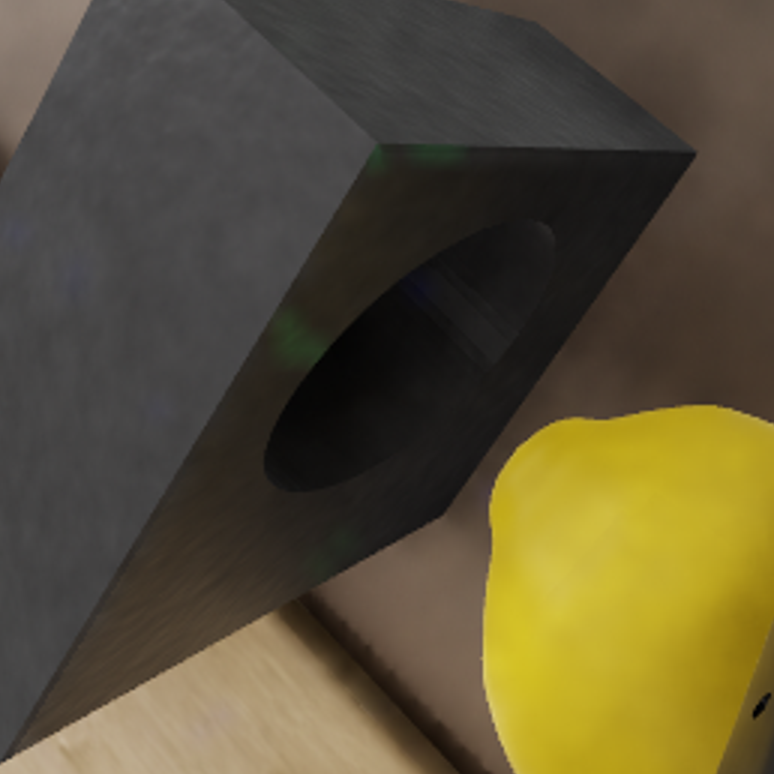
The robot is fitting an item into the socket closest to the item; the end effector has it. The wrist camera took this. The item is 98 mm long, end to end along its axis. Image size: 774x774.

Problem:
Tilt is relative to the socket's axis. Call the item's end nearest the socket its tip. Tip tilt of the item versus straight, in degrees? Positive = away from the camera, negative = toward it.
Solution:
-10°
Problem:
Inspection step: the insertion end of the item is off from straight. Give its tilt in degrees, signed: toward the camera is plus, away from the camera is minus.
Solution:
10°
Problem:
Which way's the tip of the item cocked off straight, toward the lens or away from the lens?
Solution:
Toward
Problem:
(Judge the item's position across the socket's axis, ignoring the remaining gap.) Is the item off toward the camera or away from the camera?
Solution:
toward the camera
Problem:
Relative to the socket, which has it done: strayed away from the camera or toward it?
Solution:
toward
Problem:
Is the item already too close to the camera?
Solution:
Yes
